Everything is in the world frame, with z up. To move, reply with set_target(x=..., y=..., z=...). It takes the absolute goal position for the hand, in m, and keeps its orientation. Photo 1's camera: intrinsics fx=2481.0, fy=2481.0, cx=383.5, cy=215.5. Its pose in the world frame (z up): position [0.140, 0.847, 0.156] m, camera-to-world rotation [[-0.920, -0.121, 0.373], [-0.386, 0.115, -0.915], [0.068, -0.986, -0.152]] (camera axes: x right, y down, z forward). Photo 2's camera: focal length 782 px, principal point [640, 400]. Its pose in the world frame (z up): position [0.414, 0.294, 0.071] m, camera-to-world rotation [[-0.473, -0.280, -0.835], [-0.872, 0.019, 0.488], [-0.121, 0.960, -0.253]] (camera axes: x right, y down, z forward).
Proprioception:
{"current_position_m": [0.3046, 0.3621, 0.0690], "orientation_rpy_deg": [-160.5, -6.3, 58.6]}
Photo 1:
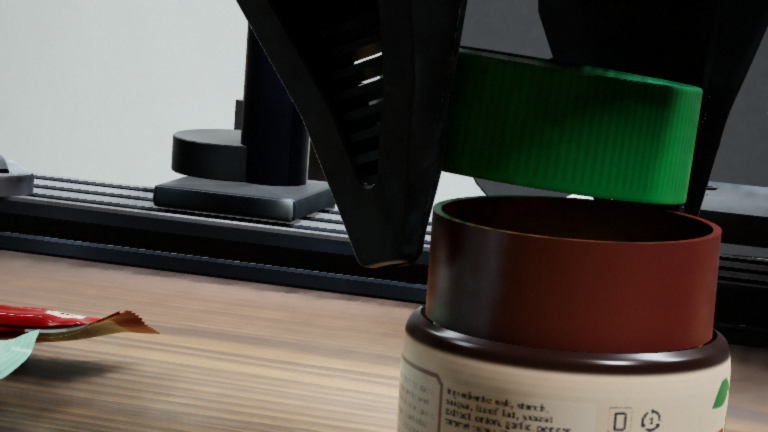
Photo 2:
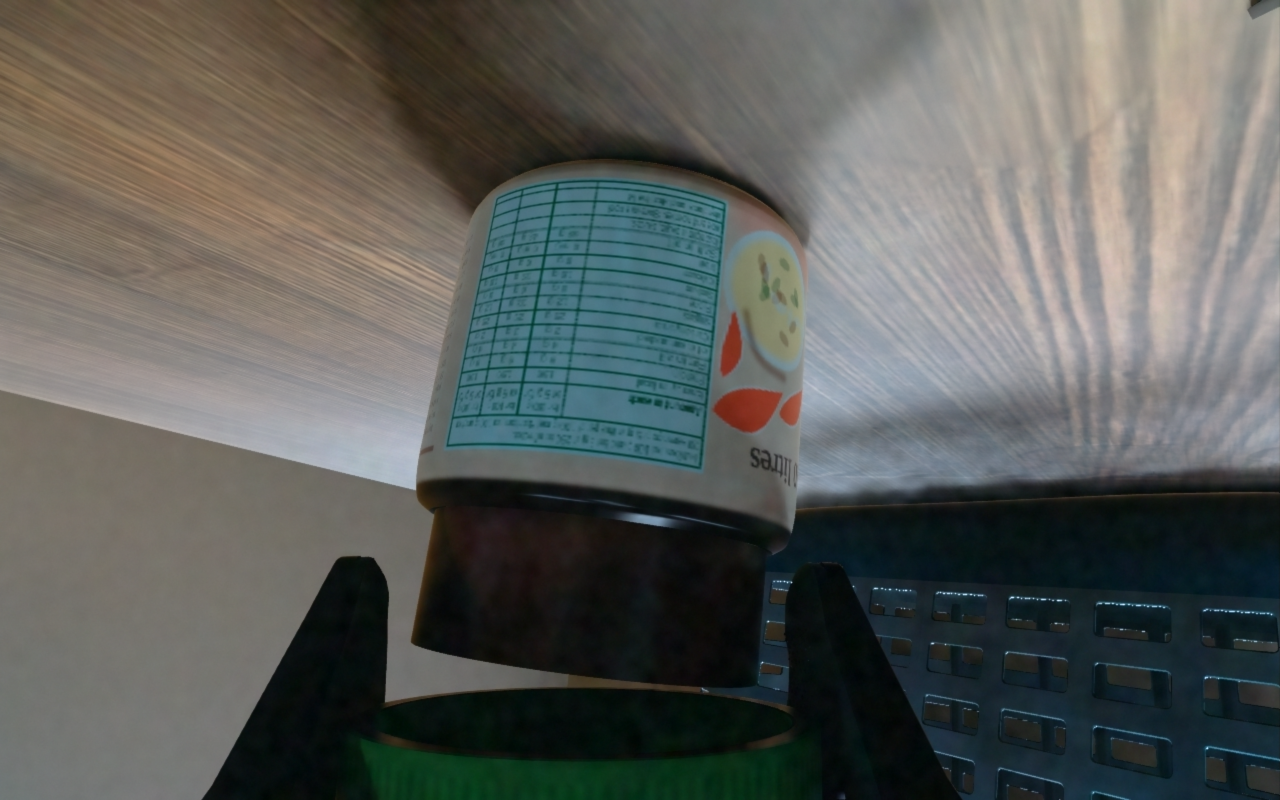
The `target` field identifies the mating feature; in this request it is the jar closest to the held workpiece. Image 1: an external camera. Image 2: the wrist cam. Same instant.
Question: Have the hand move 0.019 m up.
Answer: set_target(x=0.3046, y=0.3621, z=0.0880)
